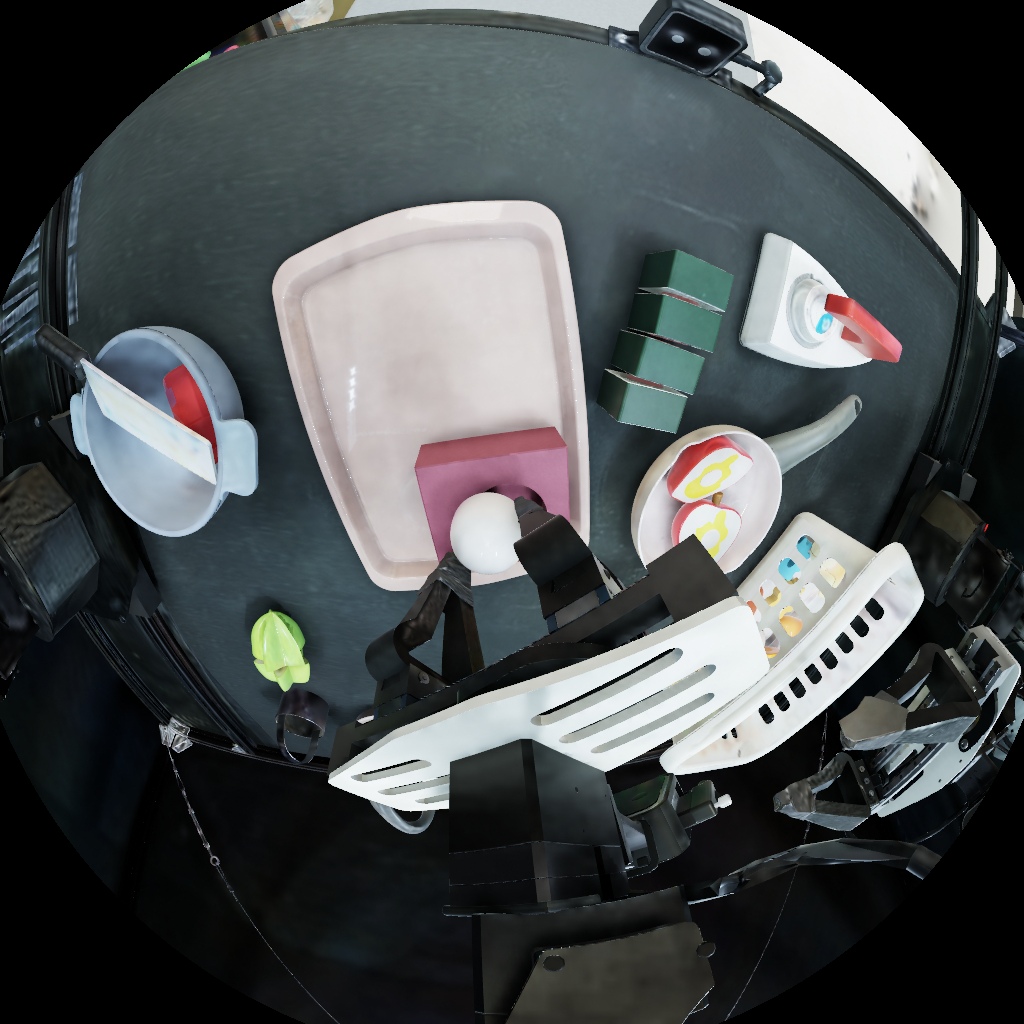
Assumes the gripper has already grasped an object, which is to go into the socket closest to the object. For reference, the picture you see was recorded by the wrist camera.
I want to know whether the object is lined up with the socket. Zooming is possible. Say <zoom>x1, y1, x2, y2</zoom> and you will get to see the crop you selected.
<zoom>390, 400, 570, 580</zoom>
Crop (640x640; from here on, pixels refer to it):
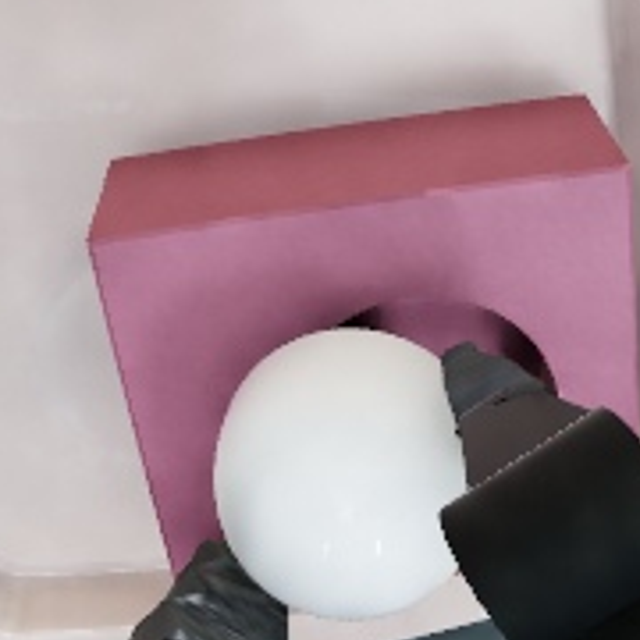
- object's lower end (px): (356, 451)
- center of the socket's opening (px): (423, 420)
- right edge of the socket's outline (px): (560, 400)
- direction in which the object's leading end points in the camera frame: [0.02, -0.40, 0.92]
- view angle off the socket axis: 33°
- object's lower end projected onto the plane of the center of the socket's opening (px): (353, 426)
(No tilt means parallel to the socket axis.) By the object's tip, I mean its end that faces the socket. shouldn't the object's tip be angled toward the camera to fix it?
yes
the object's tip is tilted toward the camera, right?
no
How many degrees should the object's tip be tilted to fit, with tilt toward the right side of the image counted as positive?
-6°
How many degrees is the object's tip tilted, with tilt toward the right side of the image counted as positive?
6°
